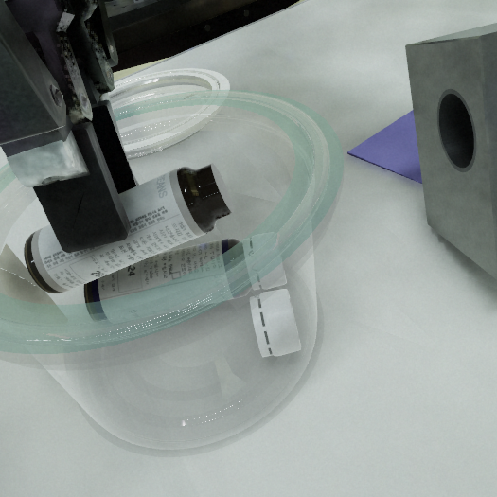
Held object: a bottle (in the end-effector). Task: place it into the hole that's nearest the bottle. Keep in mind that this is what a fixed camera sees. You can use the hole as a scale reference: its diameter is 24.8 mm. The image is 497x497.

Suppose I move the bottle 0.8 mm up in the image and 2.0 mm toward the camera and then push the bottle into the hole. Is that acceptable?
No. That move goes the wrong way. Tilt the bottle's tail end 10° up in the image and 4° toward the camera, pivoting on its leading end. Shift the bottle 0.8 mm up in the image and 2.0 mm away from the camera. Then slide it straight in.

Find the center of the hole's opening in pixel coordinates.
[455, 131]

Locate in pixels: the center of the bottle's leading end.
[222, 187]

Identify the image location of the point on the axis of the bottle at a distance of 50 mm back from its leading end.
[93, 243]

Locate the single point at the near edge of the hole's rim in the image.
[472, 127]

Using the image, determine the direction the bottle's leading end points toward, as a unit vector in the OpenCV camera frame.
[0.91, -0.38, -0.15]

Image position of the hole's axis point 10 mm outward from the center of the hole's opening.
[425, 138]

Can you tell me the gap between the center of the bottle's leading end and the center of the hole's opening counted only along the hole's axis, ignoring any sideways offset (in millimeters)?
79.0 mm

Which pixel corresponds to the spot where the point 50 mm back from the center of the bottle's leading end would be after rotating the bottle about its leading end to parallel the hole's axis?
[80, 220]

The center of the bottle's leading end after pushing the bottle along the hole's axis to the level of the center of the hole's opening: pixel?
[458, 133]
